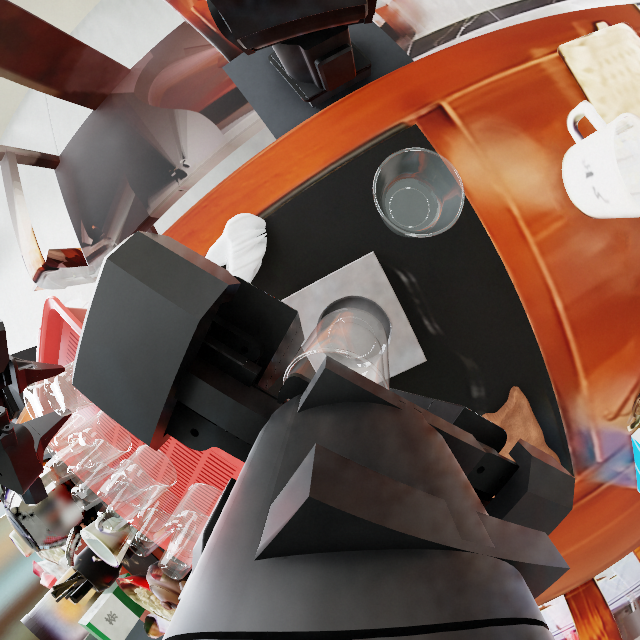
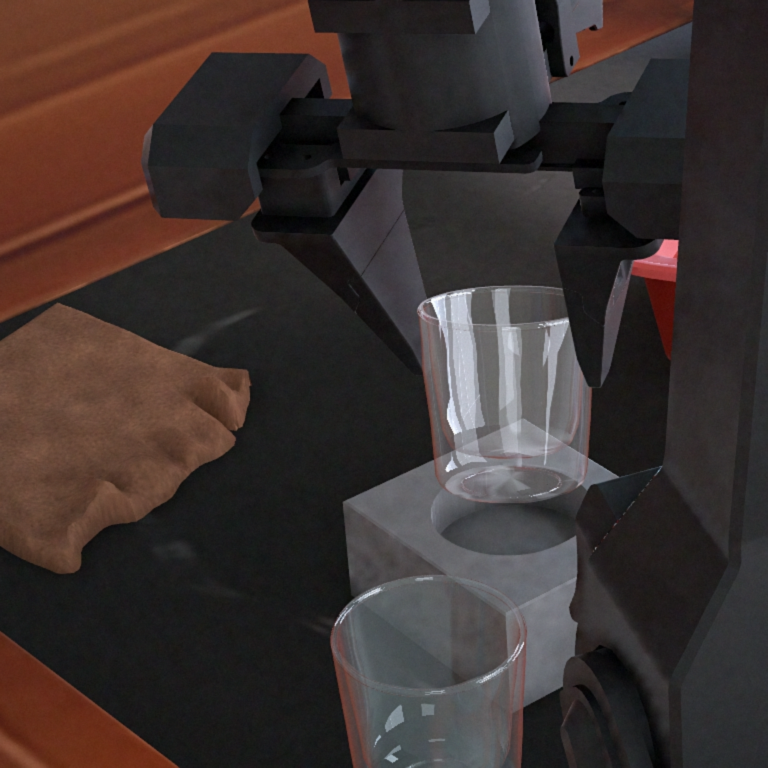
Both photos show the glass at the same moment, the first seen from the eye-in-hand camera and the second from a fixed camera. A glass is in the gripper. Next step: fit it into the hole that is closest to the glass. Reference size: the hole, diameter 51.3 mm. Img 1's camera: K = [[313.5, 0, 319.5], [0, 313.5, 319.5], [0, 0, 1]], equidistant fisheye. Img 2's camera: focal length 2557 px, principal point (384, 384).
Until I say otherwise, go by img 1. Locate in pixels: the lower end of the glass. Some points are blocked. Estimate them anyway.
(351, 337)
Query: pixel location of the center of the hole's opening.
(353, 332)
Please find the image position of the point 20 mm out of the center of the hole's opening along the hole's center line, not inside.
(351, 340)
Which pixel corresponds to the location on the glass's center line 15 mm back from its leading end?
(348, 349)
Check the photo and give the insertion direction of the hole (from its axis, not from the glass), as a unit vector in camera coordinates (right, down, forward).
[0.18, -0.20, 0.96]
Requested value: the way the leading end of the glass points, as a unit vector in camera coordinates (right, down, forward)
[0.23, -0.46, 0.86]
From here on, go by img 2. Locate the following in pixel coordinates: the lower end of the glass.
(511, 484)
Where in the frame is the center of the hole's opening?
(511, 509)
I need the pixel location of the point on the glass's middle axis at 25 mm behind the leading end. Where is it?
(509, 408)
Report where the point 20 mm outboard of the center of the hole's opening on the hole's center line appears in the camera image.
(508, 456)
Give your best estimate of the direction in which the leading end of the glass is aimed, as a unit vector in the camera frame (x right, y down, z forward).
[0.04, 0.97, 0.25]
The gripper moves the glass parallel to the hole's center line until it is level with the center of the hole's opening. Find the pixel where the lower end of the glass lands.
(512, 507)
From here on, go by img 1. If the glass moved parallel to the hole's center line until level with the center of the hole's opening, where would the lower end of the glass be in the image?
(352, 334)
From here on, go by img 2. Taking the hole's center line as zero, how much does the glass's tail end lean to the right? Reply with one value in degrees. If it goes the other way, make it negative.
1.2
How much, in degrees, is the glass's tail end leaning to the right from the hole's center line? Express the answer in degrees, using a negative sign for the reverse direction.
1.2
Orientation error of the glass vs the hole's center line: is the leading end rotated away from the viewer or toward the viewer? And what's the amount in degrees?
16.3° toward
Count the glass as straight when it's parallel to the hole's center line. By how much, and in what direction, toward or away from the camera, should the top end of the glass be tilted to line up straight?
16.3° toward the camera
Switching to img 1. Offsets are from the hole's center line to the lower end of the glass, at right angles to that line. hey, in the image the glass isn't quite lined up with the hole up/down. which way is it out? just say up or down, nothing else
down
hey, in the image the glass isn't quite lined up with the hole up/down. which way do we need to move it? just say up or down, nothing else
up
